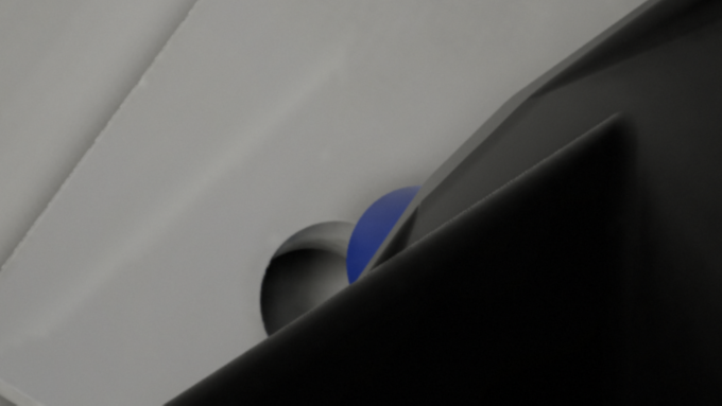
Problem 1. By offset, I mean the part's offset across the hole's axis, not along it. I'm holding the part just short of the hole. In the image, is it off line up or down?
up
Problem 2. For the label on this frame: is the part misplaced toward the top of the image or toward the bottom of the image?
Top
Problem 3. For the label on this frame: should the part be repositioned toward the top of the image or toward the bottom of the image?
Bottom
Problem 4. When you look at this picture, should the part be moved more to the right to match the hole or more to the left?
left
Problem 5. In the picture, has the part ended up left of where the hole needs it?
No
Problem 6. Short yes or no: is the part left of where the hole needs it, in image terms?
No
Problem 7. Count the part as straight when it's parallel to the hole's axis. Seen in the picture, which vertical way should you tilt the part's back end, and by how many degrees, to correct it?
Up, 13.9°
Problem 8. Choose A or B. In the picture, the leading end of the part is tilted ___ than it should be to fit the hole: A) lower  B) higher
B
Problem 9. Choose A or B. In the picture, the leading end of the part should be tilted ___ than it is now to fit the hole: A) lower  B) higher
A
